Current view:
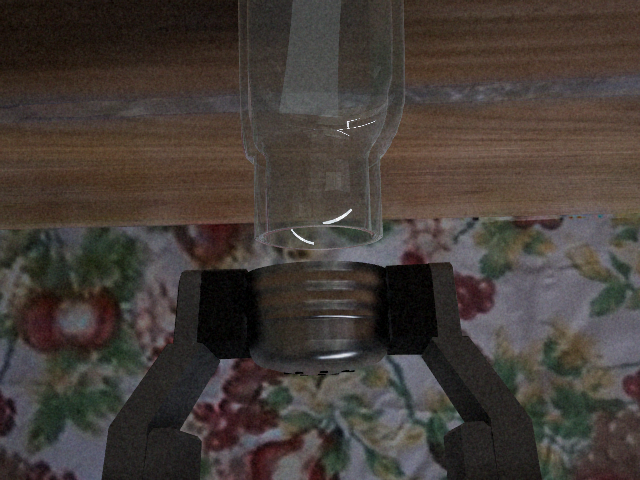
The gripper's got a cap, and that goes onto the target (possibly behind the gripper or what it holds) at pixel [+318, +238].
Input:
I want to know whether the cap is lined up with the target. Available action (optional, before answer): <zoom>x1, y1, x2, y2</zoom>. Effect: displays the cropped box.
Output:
<zoom>200, 170, 420, 390</zoom>
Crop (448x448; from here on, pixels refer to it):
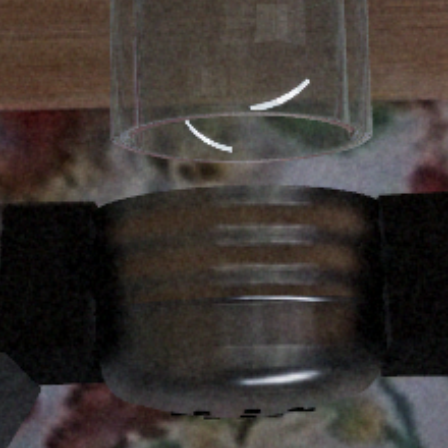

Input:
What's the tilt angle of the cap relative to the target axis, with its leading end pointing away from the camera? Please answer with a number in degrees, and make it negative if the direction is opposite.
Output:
2
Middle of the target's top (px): (242, 139)
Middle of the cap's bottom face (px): (236, 214)
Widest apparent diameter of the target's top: 261 px
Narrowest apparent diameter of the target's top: 53 px
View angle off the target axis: 79 degrees
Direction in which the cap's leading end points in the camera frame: [-0.04, -0.97, 0.24]
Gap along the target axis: 8.7 mm
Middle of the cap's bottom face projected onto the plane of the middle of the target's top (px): (235, 139)
